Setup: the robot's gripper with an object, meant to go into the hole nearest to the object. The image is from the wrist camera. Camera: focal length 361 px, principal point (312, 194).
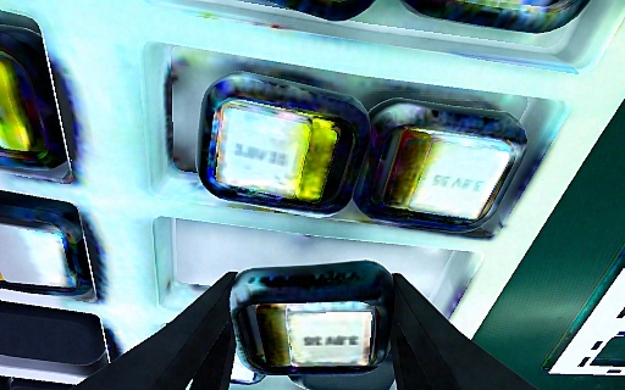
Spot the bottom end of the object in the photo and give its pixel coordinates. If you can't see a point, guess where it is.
(311, 303)
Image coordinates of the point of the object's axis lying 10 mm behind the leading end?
(310, 329)
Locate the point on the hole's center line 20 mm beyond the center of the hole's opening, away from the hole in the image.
(310, 329)
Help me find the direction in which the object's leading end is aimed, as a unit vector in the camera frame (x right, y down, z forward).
[0.02, -0.52, 0.85]
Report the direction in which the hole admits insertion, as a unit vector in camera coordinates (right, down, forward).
[0.01, -0.54, 0.84]
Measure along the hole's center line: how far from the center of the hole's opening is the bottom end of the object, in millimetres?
17.8 mm
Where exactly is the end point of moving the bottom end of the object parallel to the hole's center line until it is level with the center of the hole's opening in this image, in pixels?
(311, 264)
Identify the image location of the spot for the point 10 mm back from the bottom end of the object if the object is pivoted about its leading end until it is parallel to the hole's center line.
(310, 329)
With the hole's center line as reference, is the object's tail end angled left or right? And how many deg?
1 degree left
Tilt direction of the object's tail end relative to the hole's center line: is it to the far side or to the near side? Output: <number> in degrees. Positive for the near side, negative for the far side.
1
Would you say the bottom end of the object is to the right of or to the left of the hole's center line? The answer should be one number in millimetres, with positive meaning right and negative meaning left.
0.0
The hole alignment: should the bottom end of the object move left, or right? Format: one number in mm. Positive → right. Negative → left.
0.0
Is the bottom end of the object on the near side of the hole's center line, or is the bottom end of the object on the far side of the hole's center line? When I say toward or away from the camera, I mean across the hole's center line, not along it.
Near side
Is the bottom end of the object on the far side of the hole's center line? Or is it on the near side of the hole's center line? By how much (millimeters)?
10.5 mm to the near side
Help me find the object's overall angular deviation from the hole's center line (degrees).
2
